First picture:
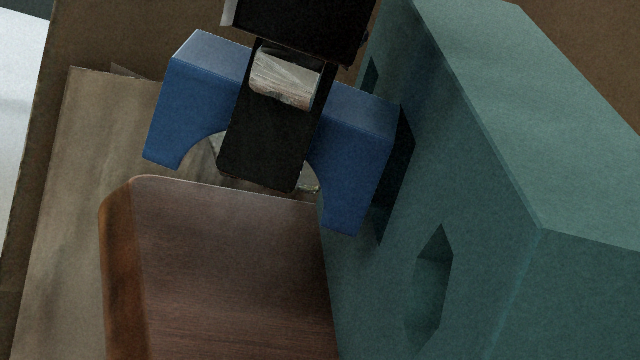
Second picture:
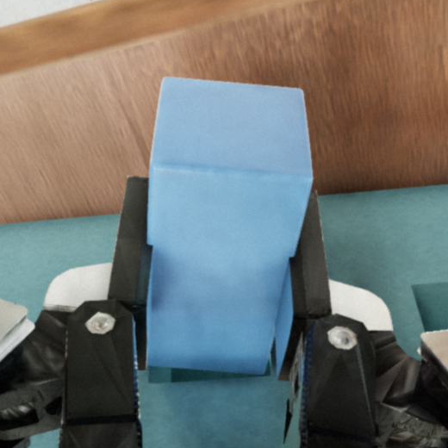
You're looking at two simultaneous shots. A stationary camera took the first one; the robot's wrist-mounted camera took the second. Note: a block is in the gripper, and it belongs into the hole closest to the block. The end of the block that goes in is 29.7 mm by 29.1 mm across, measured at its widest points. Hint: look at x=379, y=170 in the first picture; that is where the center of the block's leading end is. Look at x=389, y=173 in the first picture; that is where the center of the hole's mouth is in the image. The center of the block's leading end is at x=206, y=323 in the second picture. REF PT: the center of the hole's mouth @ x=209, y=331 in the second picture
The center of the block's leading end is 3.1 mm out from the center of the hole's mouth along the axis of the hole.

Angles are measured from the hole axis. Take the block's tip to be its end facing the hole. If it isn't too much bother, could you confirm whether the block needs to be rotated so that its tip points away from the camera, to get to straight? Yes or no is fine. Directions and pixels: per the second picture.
No

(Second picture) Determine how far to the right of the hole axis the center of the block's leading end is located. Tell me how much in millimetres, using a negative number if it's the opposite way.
0

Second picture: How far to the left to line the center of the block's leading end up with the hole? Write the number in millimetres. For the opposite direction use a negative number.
0

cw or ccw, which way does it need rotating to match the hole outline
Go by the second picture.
ccw

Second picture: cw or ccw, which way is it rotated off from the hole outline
cw

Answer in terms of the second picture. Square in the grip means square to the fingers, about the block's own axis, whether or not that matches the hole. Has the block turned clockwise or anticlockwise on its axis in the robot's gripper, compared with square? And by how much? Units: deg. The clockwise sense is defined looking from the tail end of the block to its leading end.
Clockwise, 1°

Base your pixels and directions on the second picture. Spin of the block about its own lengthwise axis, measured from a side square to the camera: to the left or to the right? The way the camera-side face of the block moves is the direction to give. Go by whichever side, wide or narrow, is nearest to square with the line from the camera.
Right
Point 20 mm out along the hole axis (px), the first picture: x=318, y=155
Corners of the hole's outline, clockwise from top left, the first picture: x=400, y=102, x=416, y=143, x=378, y=247, x=366, y=199
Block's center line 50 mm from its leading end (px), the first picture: x=204, y=106
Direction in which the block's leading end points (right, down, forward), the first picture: [0.94, 0.35, 0.02]
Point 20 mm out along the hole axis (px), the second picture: x=199, y=275
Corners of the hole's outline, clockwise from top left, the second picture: x=153, y=292, x=264, y=283, x=272, y=375, x=147, y=384
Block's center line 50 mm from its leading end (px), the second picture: x=226, y=164
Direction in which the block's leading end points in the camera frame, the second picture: [-0.07, 0.69, 0.72]
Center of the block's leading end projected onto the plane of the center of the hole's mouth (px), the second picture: x=207, y=331
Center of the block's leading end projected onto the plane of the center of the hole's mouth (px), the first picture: x=389, y=173

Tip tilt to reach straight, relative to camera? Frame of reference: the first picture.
9° away from the camera.

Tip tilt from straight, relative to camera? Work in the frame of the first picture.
9° toward the camera.
